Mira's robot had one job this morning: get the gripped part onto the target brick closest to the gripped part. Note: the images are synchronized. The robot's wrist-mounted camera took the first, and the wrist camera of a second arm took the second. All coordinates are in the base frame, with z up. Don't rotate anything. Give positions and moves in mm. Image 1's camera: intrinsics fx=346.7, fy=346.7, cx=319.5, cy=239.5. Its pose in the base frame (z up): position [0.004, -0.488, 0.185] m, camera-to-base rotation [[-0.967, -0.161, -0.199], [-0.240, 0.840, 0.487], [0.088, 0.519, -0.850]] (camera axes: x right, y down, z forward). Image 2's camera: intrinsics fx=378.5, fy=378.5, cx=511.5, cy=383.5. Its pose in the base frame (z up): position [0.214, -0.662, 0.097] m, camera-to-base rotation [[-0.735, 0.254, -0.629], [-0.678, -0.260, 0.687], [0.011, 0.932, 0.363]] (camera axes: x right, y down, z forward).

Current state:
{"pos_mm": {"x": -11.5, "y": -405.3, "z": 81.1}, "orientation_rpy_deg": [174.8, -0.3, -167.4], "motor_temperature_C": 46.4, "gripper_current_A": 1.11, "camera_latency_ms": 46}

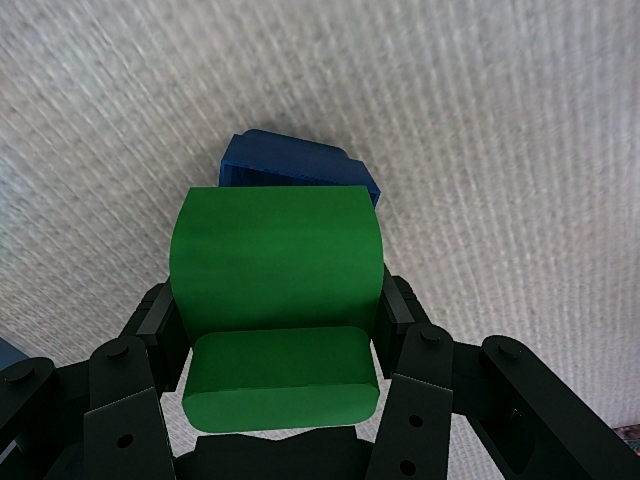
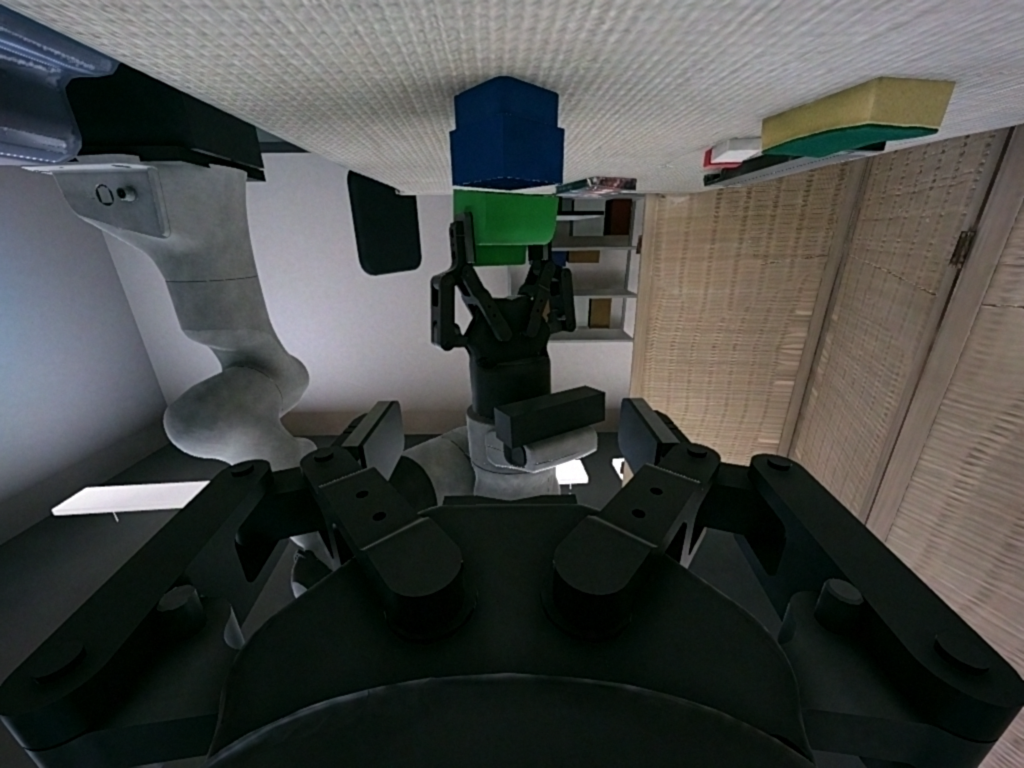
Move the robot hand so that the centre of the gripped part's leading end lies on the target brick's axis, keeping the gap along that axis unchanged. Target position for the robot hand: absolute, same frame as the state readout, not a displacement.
{"x": -14.0, "y": -405.9, "z": 81.1}
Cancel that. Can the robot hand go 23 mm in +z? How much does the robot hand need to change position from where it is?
{"x": 0.0, "y": 0.0, "z": 23.0}
